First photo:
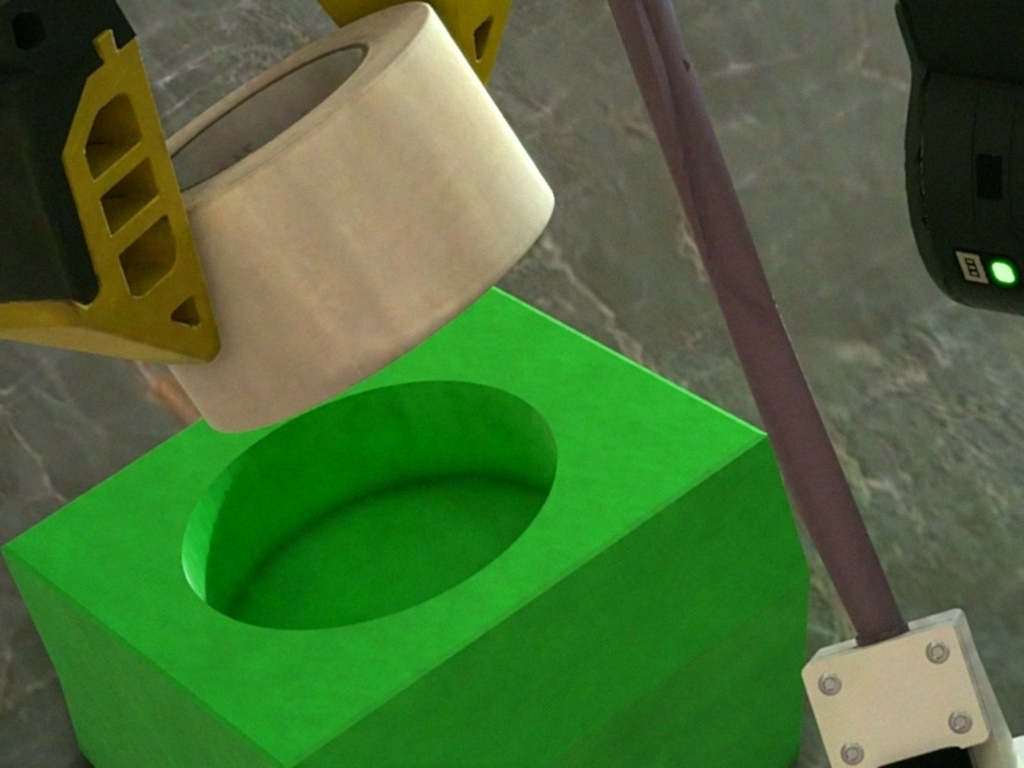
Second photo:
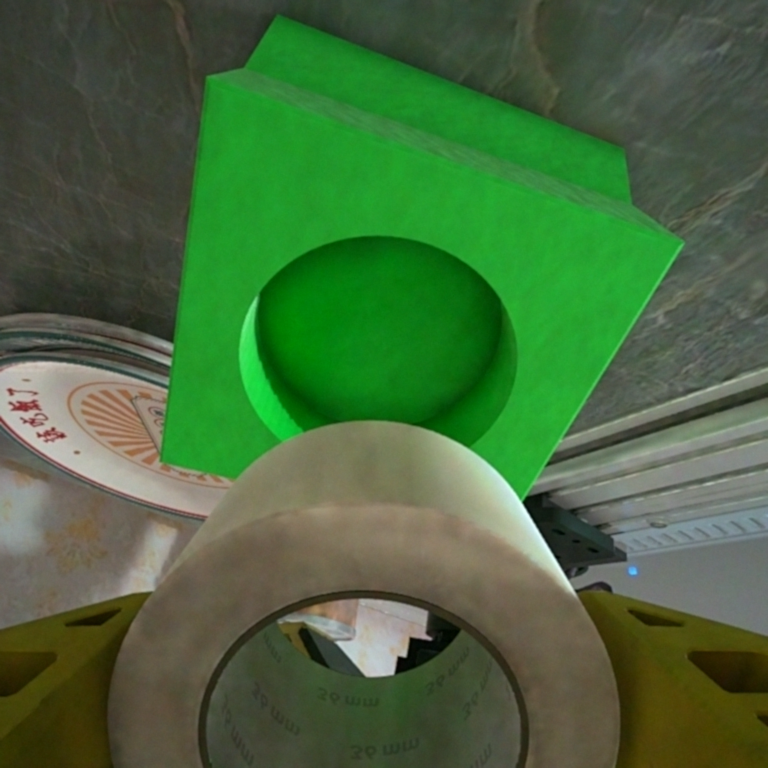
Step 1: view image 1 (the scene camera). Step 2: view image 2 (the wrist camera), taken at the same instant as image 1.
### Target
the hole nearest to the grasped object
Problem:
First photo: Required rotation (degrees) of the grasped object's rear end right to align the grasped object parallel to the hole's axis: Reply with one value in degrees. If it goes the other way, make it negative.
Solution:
13
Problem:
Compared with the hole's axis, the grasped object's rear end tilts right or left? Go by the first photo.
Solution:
Left
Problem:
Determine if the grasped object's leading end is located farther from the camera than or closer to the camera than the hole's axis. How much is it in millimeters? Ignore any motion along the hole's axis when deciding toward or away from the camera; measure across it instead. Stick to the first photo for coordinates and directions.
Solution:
Closer, 16.5 mm
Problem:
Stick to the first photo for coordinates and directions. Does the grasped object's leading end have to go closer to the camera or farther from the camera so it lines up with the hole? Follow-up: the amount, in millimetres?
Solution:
Farther, 16.5 mm
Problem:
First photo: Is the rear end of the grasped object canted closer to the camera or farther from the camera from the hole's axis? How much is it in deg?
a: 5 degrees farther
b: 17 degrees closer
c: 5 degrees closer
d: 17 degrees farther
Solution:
d
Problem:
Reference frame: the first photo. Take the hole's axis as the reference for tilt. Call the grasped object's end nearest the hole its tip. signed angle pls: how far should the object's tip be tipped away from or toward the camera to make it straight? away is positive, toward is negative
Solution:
+17°
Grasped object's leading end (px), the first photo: (380, 308)
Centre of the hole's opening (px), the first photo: (368, 500)
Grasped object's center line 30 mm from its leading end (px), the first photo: (276, 155)
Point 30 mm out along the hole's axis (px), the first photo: (314, 360)
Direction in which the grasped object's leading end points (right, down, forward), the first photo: [0.53, 0.80, 0.28]
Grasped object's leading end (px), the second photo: (370, 584)
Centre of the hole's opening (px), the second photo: (378, 371)
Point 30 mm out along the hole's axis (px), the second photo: (375, 450)
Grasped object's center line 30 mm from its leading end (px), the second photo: (365, 702)
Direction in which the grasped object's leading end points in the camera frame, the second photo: [0.00, -0.19, 0.98]
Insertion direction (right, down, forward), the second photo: [0.01, -0.54, 0.84]
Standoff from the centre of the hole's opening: 45.1 mm
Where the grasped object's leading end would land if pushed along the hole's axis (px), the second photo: (376, 439)
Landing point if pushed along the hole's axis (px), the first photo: (460, 524)
